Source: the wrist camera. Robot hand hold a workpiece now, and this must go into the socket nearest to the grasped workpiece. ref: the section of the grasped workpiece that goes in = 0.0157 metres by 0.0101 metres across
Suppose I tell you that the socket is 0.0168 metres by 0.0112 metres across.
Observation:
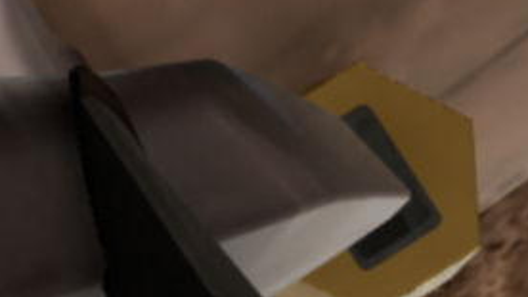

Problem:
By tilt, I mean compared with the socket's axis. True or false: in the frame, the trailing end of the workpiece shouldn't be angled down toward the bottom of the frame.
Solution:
True
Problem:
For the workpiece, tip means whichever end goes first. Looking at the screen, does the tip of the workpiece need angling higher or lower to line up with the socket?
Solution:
Lower
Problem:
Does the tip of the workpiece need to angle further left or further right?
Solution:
Further left
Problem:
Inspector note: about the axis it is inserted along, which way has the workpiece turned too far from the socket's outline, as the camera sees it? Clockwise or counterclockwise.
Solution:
counterclockwise
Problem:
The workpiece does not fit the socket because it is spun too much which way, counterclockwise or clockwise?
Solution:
counterclockwise
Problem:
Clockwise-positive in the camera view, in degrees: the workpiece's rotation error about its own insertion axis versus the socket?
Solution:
-10.9°
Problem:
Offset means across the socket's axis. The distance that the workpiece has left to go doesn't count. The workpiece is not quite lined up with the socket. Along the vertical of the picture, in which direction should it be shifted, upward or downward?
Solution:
Downward
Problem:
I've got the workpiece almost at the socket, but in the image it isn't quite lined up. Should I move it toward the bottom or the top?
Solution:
bottom
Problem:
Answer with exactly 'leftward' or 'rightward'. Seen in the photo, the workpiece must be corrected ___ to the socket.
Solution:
rightward
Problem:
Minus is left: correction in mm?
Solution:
0.7 mm
